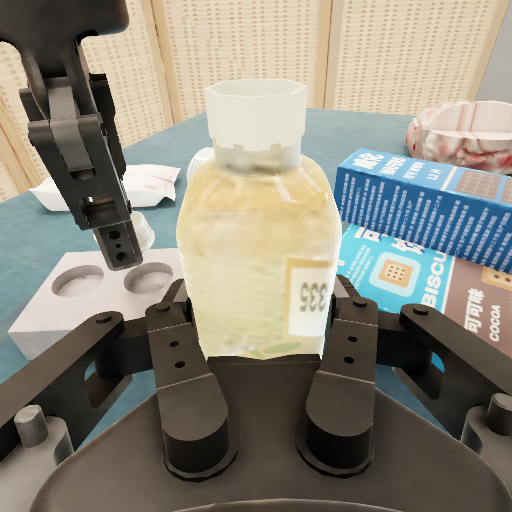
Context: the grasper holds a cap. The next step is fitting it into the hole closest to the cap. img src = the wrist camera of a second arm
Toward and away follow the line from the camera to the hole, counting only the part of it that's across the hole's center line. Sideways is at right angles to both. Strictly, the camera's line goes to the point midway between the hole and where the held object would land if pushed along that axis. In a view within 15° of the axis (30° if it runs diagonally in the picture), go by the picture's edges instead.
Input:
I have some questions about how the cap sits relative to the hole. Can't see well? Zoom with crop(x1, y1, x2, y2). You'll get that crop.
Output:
crop(70, 210, 180, 320)
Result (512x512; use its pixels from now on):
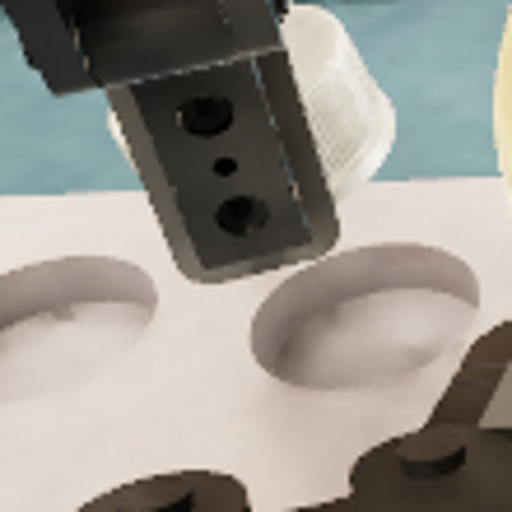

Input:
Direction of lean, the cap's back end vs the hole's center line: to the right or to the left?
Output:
left

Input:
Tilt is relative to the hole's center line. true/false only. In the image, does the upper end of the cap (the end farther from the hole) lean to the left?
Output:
true
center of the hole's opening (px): (366, 312)
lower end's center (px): (280, 163)
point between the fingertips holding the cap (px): (242, 144)
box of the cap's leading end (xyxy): [163, 89, 396, 246]
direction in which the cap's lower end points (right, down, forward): [0.21, 0.73, 0.65]
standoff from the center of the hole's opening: 31.9 mm
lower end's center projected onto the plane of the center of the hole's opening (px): (331, 320)
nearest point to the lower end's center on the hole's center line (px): (319, 155)
